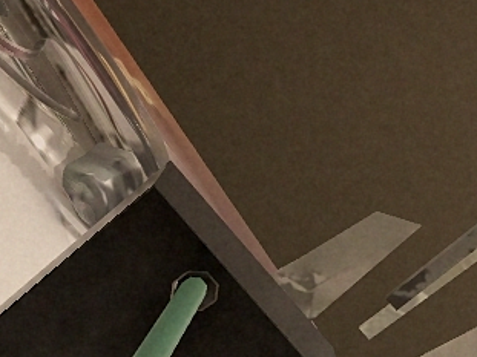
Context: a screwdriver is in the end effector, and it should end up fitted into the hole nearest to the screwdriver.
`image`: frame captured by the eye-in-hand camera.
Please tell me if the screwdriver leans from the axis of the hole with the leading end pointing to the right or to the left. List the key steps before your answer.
Leading end at [193, 288]
20 mm back along its center line: [165, 335]
If it were straight, that would be at [185, 323]
The difference has a component of 17.3 px to the left
At about 6.05 px/mm, that's 17.3 / 6.05 = 2.9 mm
Its tail end leans asin(2.9 / 20) = 8° that way, so its leading end points to the right
Answer: Right
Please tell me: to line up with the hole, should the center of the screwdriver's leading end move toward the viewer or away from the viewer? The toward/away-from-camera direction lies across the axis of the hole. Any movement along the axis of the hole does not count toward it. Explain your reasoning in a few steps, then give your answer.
Leading end at [193, 288], hole at [194, 291]
Gap along the axis ≈ 3.6 mm
Pushed straight in, it lands at [194, 283]
Its miss has a component of 8.2 px toward the viewer
Scale that way ≈ 4.89 px/mm
Offset = 8.2 / 4.89 = 1.7 mm
Answer: Away
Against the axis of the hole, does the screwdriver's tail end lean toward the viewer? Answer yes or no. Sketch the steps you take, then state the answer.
Leading end at [193, 288]
20 mm back along its center line: [165, 335]
If it were straight, that would be at [185, 323]
The difference has a component of 17.0 px away from the viewer
At about 5.59 px/mm, that's 17.0 / 5.59 = 3.0 mm
Its tail end leans asin(3.0 / 20) = 9° that way, so its leading end points toward the viewer
Answer: No
